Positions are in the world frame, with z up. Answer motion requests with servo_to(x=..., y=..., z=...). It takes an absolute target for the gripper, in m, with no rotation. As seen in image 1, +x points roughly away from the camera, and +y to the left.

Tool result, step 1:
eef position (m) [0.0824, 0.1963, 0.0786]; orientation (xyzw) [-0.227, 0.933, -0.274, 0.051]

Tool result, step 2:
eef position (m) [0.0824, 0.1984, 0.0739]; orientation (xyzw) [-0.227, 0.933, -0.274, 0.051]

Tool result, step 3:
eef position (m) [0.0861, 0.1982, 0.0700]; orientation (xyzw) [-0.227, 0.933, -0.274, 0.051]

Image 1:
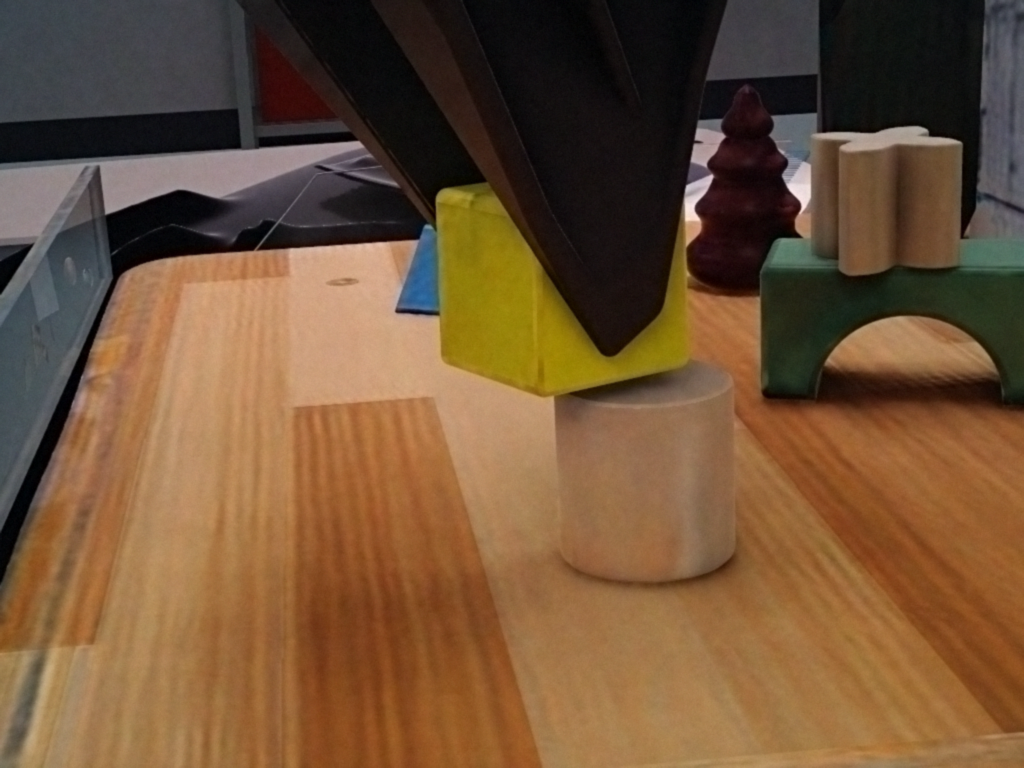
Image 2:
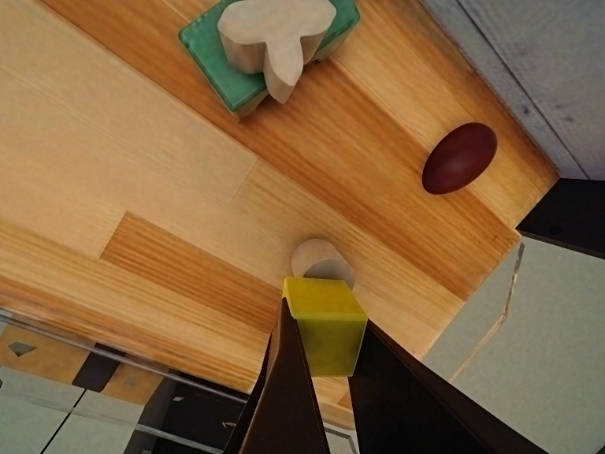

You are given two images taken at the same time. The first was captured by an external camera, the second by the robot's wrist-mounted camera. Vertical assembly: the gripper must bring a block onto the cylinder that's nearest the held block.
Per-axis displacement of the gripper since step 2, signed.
[0.0037, -0.0002, -0.0039]
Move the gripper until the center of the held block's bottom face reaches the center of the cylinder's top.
servo_to(x=0.0846, y=0.1856, z=0.0678)
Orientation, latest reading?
[-0.227, 0.933, -0.274, 0.051]
